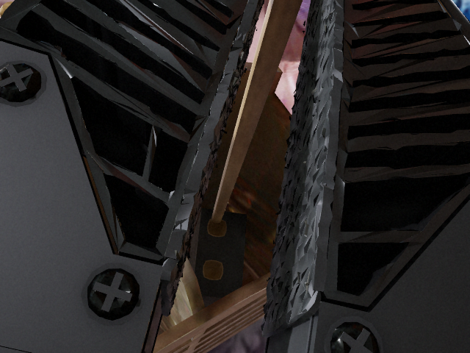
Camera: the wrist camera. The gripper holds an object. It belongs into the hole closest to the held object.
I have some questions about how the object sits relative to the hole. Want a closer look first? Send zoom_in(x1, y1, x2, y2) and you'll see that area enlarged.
zoom_in(160, 160, 260, 260)
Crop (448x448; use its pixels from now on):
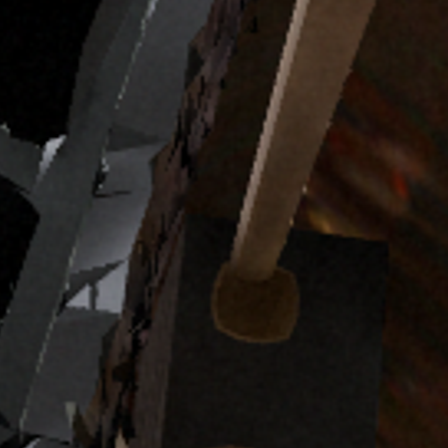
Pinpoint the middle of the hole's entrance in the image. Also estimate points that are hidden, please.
[255, 300]
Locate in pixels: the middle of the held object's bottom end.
[253, 261]
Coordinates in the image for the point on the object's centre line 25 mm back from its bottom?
[271, 203]
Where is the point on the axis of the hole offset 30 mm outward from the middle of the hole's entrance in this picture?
[300, 191]
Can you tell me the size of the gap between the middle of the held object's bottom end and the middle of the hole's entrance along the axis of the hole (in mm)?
3
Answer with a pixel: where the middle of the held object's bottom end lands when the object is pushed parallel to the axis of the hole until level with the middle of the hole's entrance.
[248, 272]
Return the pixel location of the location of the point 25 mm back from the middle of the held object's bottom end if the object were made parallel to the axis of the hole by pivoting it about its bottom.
[290, 167]
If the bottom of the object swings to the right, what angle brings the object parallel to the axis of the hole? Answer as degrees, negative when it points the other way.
-1
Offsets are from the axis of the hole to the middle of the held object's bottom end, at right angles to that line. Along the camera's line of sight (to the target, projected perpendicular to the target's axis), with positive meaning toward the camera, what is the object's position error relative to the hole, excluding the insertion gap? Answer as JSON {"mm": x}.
{"mm": -3}
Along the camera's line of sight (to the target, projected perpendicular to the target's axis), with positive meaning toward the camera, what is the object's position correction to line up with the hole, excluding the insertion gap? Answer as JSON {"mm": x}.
{"mm": 3}
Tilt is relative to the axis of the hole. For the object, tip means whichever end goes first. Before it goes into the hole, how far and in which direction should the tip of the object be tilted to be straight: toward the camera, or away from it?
10° toward the camera
